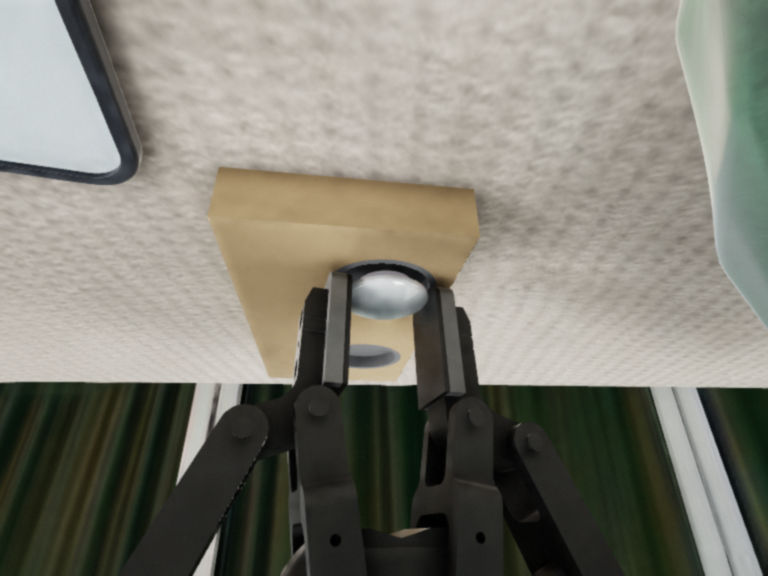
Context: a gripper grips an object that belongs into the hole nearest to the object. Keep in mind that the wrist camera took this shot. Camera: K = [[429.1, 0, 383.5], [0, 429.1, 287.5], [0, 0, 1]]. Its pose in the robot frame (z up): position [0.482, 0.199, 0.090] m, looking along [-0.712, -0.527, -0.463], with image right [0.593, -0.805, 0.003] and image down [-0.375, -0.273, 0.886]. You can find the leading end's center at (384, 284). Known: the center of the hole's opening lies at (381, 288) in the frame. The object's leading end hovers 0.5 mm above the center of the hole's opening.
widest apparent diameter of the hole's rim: 96 px
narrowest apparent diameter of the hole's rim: 45 px
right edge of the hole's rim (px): (429, 287)
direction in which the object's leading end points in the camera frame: [-0.02, -0.87, 0.49]
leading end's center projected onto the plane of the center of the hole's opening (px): (384, 283)
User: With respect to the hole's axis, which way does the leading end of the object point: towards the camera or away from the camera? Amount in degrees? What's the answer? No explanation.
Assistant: away, 2 deg
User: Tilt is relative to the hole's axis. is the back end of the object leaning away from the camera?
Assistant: no
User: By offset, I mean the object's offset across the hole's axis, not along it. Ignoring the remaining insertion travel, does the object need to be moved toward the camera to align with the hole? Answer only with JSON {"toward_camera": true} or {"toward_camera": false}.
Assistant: {"toward_camera": false}
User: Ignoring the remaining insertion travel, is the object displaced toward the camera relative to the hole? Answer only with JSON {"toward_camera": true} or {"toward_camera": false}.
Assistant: {"toward_camera": true}
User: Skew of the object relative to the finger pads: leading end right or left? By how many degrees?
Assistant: 0 deg
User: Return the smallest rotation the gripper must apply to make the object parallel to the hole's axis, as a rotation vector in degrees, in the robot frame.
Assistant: [0, -2, 0]
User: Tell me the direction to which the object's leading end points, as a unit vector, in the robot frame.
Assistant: [-0.04, -0.01, -1.00]
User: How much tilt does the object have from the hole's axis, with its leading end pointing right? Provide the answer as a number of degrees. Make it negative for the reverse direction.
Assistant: -1
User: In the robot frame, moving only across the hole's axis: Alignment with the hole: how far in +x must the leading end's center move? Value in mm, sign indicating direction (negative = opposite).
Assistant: -3.3
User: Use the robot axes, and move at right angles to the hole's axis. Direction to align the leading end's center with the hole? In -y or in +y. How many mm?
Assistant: -y, 1.0 mm
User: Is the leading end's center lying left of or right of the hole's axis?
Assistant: right
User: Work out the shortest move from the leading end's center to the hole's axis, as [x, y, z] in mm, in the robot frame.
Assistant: [-3.3, -1.0, 0.0]
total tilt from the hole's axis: 2 deg
